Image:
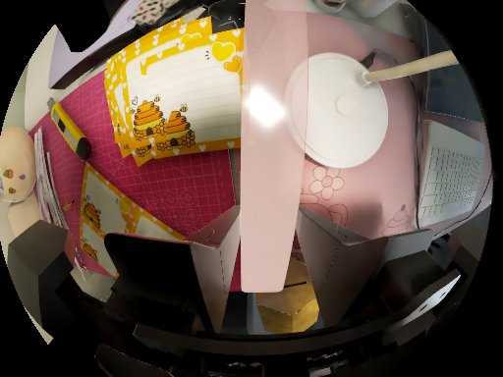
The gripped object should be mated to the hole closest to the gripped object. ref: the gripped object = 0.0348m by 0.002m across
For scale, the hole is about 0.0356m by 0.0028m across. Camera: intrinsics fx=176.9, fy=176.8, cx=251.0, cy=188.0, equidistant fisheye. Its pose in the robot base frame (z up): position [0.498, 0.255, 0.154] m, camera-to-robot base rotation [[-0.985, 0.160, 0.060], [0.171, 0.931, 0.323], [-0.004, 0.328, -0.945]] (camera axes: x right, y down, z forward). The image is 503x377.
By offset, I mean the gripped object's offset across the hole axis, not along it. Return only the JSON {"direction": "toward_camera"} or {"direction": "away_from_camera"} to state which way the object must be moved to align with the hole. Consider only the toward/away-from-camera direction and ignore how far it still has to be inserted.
{"direction": "away_from_camera"}
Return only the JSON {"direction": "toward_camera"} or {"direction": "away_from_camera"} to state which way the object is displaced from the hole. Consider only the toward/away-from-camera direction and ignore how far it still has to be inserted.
{"direction": "toward_camera"}
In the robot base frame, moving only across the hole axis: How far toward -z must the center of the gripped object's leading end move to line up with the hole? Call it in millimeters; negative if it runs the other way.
+4.4
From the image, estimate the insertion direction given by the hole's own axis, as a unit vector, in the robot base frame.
[0.00, 1.00, 0.00]
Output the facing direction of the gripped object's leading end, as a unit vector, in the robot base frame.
[0.20, 0.98, -0.02]
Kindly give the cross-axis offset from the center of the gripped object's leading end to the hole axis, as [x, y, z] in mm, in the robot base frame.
[-21.8, 0.0, -4.4]
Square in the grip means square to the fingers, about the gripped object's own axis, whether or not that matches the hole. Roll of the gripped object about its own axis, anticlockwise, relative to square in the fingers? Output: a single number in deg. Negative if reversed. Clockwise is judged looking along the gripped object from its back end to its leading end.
+1
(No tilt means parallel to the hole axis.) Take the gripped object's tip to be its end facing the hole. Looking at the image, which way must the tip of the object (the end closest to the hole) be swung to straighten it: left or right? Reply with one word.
right
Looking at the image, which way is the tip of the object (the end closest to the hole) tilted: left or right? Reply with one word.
left
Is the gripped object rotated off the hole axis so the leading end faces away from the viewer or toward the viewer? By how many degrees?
away, 1 degree
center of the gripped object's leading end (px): (262, 291)
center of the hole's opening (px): (287, 286)
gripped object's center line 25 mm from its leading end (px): (264, 272)
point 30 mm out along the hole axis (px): (285, 262)
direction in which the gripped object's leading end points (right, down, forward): [-0.02, 0.94, 0.35]
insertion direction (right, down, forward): [0.17, 0.93, 0.32]
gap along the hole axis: 3.0 mm
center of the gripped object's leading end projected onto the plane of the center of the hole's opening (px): (262, 293)
